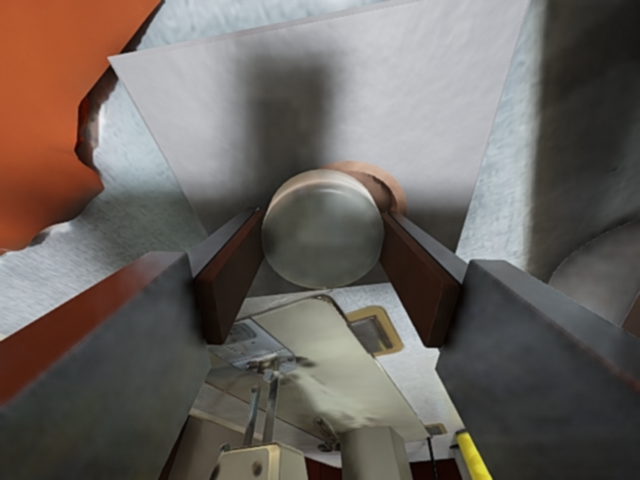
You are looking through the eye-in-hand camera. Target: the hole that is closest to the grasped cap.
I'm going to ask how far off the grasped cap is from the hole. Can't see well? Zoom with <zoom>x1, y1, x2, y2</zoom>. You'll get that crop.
<zoom>210, 70, 520, 380</zoom>
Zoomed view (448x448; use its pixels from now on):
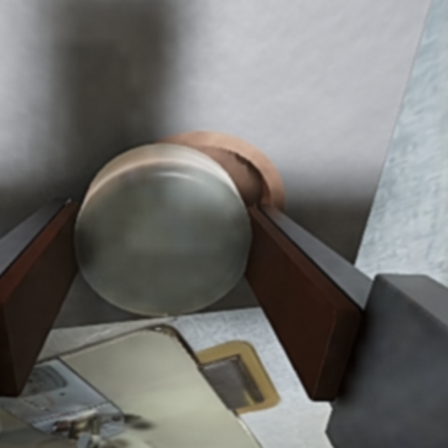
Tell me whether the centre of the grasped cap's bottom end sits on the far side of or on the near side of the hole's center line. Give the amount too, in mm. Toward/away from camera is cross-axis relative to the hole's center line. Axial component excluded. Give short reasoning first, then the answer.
Leading end at (161, 219), hole at (194, 219)
Gap along the axis ≈ 3.4 mm
Pushed straight in, it lands at (161, 212)
Its miss has a component of 10.2 px to the near side
Scale that way ≈ 2.99 px/mm
Offset = 10.2 / 2.99 = 3.4 mm
=> 3.4 mm to the near side
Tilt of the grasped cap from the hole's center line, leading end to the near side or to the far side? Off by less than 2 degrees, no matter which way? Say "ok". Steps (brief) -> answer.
Leading end at (161, 219)
10 mm back along its center line: (162, 239)
If it were straight, that would be at (162, 242)
The difference has a component of 2.8 px to the near side
At about 3.23 px/mm, that's 2.8 / 3.23 = 0.9 mm
Its tail end leans asin(0.9 / 10) = 5° that way, so its leading end points to the far side
=> far side
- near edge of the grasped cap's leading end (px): (150, 143)
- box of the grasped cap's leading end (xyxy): [84, 143, 239, 279]
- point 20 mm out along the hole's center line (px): (202, 267)
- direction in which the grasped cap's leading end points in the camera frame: [-0.02, -0.55, 0.83]
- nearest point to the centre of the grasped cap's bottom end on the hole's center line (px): (195, 226)
